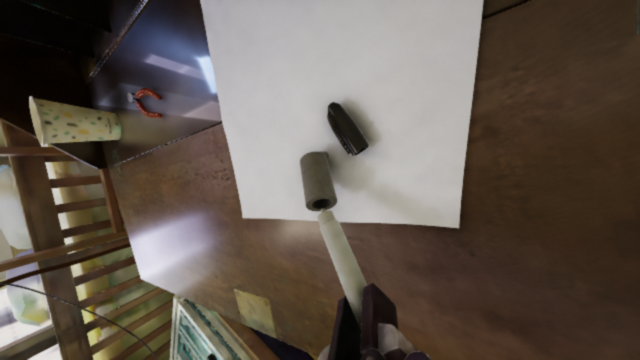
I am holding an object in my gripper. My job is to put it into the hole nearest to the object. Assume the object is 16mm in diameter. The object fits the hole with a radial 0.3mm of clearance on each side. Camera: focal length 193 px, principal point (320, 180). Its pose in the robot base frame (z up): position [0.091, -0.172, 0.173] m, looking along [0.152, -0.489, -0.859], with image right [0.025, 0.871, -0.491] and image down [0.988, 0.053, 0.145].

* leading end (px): (322, 208)
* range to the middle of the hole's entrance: 16.5 cm
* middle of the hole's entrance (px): (321, 203)
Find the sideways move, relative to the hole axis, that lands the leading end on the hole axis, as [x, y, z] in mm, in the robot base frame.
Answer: [-1.6, 0.8, 1.4]
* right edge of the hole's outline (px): (331, 202)
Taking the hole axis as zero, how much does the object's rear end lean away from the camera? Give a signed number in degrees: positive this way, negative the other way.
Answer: -1
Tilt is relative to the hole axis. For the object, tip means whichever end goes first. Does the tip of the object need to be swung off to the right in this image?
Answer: Yes.
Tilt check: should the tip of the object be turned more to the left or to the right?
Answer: right
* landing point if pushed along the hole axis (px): (321, 205)
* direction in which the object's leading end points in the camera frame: [-0.34, -0.75, 0.57]
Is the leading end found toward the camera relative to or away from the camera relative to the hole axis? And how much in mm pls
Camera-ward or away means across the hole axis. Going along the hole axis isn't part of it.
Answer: 2 mm away
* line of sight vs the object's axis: 63 deg
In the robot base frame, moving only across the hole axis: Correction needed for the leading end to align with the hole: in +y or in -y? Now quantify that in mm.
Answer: 1 mm +y
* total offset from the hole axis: 2 mm
